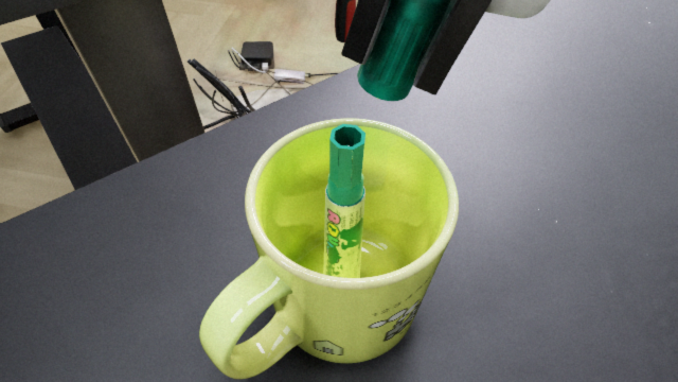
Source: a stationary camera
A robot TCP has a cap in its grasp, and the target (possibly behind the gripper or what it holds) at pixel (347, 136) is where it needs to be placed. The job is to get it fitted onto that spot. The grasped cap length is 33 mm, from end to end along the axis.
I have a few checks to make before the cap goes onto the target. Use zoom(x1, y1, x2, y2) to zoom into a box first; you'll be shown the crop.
zoom(250, 0, 510, 260)
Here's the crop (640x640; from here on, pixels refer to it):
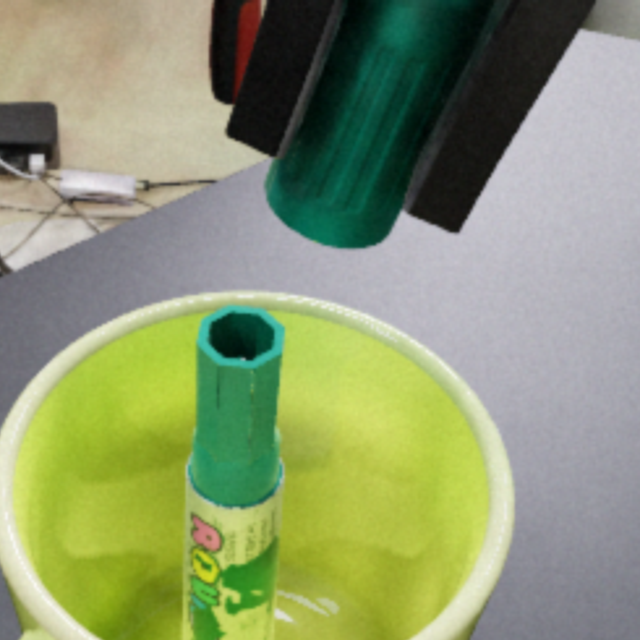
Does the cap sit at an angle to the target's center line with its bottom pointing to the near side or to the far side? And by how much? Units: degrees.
far side, 2°
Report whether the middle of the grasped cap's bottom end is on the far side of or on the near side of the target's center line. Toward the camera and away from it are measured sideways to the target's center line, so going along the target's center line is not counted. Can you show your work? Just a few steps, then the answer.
Bottom at (328,202), target at (241,335)
Gap along the axis ≈ 23.1 mm
Pushed straight on, it lands at (312,334)
Its miss has a component of 6.2 px to the far side
Scale that way ≈ 4.94 px/mm
Offset = 6.2 / 4.94 = 1.3 mm
So: far side
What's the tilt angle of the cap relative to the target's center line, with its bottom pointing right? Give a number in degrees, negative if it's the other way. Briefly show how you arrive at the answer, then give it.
Bottom at (328,202)
20 mm back along its center line: (388,62)
If it were straight, that would be at (346,52)
The difference has a component of 42.9 px right
At about 9.15 px/mm, that's 42.9 / 9.15 = 4.7 mm
Its rear end leans asin(4.7 / 20) = 14° that way, so its bottom points left
So: -14
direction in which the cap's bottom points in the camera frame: [-0.25, 0.56, 0.79]
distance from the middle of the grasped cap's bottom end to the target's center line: 10.2 mm
